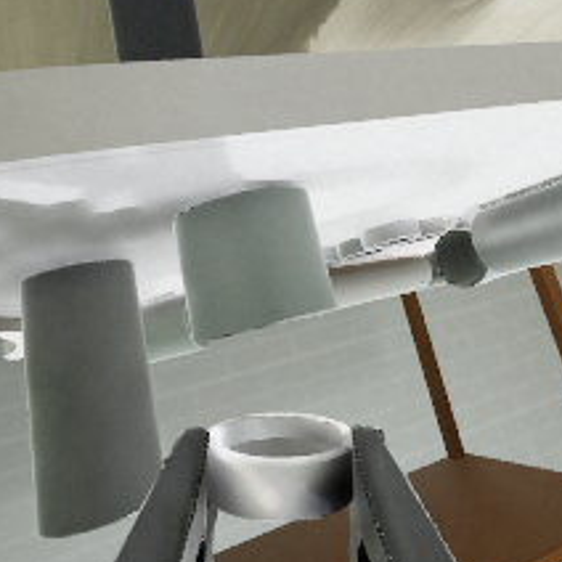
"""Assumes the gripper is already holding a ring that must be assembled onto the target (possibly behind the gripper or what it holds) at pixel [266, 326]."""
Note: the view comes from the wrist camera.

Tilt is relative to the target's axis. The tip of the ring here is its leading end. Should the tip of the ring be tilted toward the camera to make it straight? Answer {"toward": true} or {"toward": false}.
{"toward": false}

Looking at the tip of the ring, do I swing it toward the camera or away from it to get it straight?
Away

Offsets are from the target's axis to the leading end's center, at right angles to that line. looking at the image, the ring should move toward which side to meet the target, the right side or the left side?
the right side

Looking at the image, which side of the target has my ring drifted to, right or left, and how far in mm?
Left, 1.5 mm

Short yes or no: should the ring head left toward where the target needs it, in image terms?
No

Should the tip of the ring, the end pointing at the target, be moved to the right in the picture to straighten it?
No

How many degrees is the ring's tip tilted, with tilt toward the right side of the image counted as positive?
13°

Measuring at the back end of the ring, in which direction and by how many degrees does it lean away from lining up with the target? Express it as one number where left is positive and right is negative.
+13°
